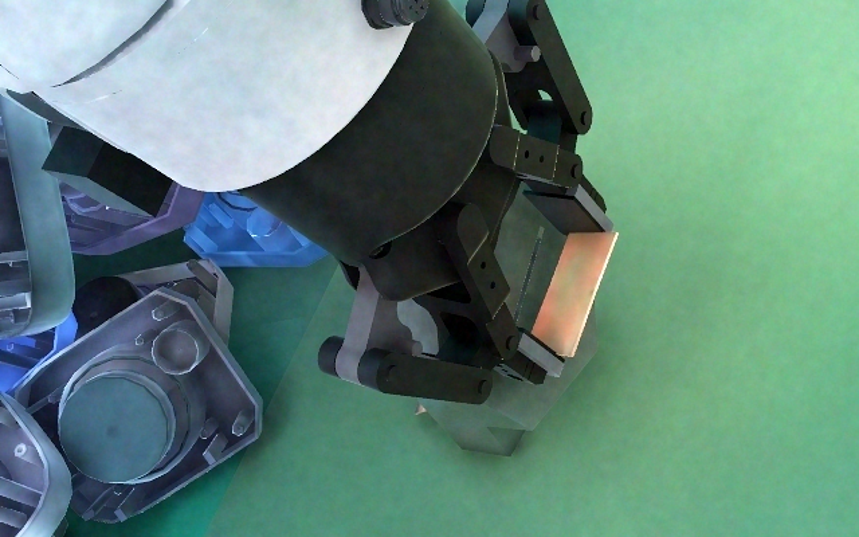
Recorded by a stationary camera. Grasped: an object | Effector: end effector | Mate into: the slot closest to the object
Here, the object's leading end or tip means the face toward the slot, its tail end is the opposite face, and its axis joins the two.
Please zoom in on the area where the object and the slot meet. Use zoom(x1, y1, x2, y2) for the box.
zoom(390, 210, 630, 450)
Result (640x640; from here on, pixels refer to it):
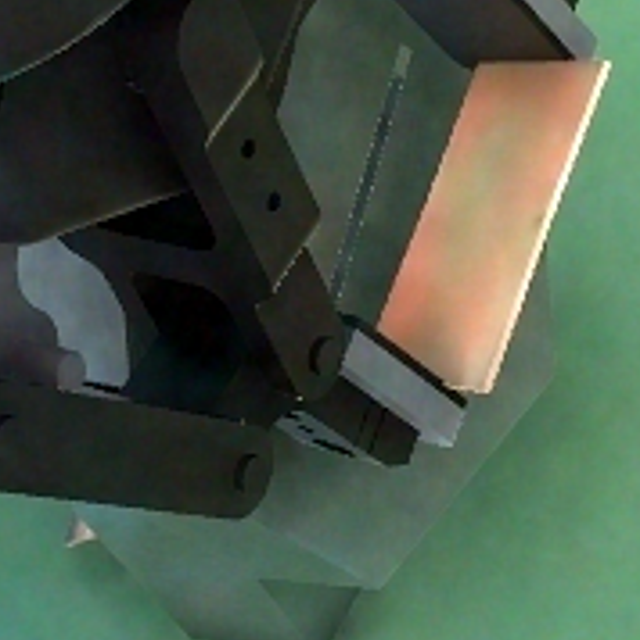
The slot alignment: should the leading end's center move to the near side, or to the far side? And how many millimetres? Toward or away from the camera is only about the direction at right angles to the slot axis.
3.8 mm to the near side
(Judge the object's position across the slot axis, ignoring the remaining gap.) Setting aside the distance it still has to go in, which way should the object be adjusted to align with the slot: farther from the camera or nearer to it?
Nearer
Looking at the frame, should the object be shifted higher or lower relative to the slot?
Lower
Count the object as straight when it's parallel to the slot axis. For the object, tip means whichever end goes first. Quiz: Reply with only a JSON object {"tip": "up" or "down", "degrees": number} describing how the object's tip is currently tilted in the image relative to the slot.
{"tip": "up", "degrees": 3}
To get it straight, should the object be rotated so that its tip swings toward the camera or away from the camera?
Toward the camera
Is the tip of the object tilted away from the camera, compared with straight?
Yes
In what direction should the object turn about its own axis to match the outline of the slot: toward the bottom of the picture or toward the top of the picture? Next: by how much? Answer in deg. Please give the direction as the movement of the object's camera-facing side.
1 deg down
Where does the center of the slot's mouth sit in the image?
(353, 229)
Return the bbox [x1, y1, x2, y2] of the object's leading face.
[358, 62, 483, 372]
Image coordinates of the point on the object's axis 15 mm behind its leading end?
(494, 216)
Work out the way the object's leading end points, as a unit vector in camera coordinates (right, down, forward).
[-0.58, 0.00, 0.82]
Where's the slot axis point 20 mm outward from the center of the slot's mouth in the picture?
(458, 224)
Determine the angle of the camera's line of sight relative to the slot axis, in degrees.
48
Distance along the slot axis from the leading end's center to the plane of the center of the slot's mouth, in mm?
10.1 mm
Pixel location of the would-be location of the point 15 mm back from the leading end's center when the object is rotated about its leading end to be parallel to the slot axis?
(503, 210)
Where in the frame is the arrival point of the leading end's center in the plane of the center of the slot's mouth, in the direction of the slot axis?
(369, 217)
